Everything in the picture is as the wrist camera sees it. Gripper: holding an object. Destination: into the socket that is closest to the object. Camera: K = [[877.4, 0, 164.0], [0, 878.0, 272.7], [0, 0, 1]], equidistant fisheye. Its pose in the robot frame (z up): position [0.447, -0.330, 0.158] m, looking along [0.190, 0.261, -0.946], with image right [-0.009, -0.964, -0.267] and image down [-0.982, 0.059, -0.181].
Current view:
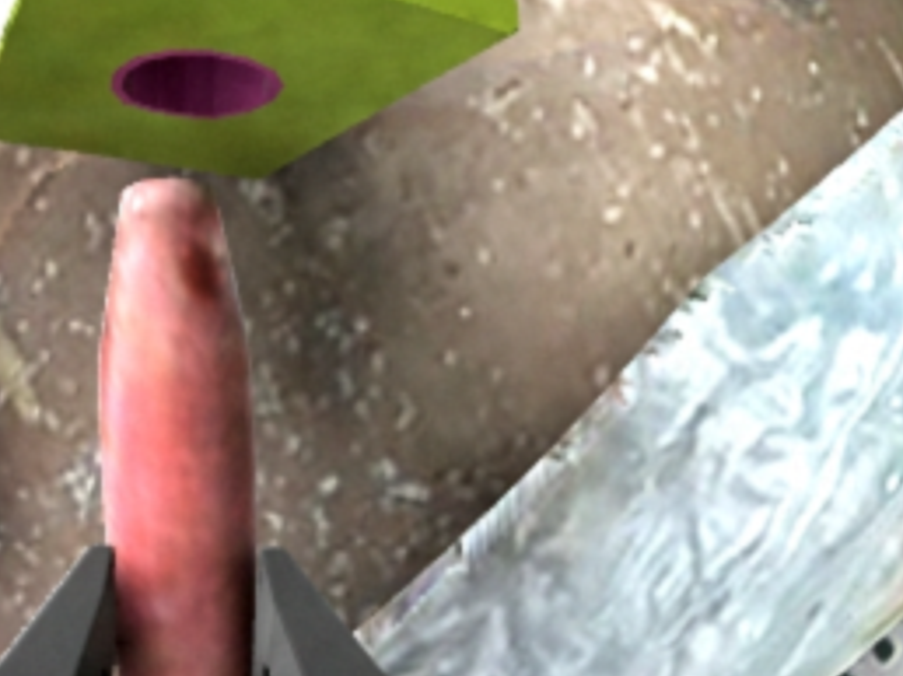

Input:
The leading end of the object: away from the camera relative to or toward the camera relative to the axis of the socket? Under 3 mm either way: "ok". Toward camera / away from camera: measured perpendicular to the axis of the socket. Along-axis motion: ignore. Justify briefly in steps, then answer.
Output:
Leading end at (166, 192), socket at (195, 87)
Gap along the axis ≈ 15.5 mm
Pushed straight in, it lands at (172, 86)
Its miss has a component of 0.4 px away from the camera
Scale that way ≈ 2.68 px/mm
Offset = 0.4 / 2.68 = 0.1 mm
Final answer: ok

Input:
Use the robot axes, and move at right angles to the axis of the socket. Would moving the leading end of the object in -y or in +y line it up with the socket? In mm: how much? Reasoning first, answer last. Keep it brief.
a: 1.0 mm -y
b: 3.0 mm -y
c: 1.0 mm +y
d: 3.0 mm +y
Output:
Move right ≈ 3.1 mm, along [-0.06, -0.96, -0.27]
Move away from the camera ≈ -0.1 mm, along [0.02, 0.27, -0.96]
y: 3.1 × -0.96 + -0.1 × 0.27 = -3.0 mm
Final answer: b

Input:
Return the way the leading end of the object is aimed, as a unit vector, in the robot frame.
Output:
[1.00, 0.02, 0.01]

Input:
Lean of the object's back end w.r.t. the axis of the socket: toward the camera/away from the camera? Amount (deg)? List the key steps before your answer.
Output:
If it were straight, the object would be seen about 75° from end-on
It's seen about 74° from end-on
Its back end leans 75 - 74 = 1° toward the camera, so its leading end points away from the camera
Final answer: Toward, 1 degree

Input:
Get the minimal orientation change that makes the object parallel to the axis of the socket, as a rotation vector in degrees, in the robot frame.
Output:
[0, 1, -5]

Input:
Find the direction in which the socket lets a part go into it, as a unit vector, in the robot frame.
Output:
[1.00, -0.07, 0.00]

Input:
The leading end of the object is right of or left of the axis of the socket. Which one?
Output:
Left

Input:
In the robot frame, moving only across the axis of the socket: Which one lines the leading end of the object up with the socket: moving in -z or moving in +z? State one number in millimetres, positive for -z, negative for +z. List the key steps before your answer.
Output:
Move right ≈ 3.1 mm, along [-0.06, -0.96, -0.27]
Move away from the camera ≈ -0.1 mm, along [0.02, 0.27, -0.96]
z: 3.1 × -0.27 + -0.1 × -0.96 = -0.7 mm
Final answer: 0.7

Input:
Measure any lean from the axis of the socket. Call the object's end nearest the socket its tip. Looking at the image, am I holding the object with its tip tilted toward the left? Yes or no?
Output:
Yes

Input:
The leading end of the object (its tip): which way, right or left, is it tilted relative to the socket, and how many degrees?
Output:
Left, 5°

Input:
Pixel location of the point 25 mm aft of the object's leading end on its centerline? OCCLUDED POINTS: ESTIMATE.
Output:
(172, 378)

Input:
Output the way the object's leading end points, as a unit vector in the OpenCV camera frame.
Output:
[-0.03, -0.98, 0.18]

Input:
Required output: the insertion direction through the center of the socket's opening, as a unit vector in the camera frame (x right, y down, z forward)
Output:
[0.05, -0.98, 0.17]

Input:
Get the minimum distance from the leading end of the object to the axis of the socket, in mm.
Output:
3.1 mm
